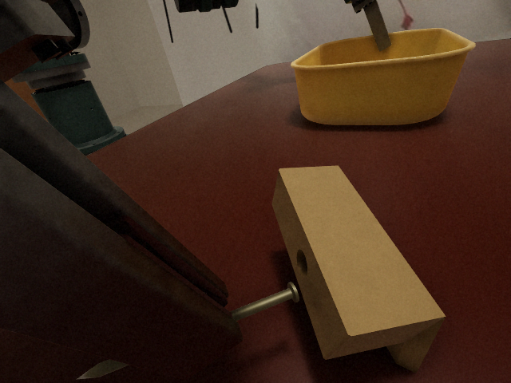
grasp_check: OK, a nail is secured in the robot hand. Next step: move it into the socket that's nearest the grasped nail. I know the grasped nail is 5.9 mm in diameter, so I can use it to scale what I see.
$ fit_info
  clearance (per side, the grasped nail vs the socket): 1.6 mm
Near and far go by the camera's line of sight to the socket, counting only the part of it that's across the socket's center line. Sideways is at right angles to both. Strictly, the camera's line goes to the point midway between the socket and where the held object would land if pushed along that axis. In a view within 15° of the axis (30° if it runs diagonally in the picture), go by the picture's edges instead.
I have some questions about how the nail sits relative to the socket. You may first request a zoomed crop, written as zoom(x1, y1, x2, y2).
zoom(210, 220, 370, 380)
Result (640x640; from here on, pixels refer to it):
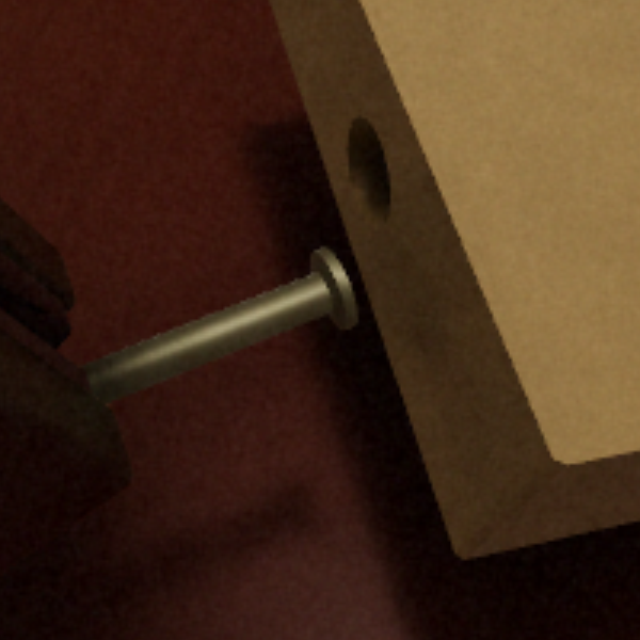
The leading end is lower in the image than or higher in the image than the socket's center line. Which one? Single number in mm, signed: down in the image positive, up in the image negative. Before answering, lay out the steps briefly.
Leading end at [338, 286], socket at [367, 171]
Gap along the axis ≈ 5.0 mm
Pushed straight in, it lands at [399, 276]
Its miss has a component of 108.2 px down in the image
Scale that way ≈ 13.22 px/mm
Offset = 108.2 / 13.22 = 8.2 mm
So: +8.2
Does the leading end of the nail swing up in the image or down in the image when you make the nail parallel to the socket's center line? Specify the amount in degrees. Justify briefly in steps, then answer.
Leading end at [338, 286]
20 mm back along its center line: [90, 386]
If it were straight, that would be at [79, 327]
The difference has a component of 59.9 px down in the image
At about 15.2 px/mm, that's 59.9 / 15.2 = 3.9 mm
Its tail end leans asin(3.9 / 20) = 11° that way, so its leading end points up in the image
So: down, 11 deg
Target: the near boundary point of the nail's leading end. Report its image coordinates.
[351, 286]
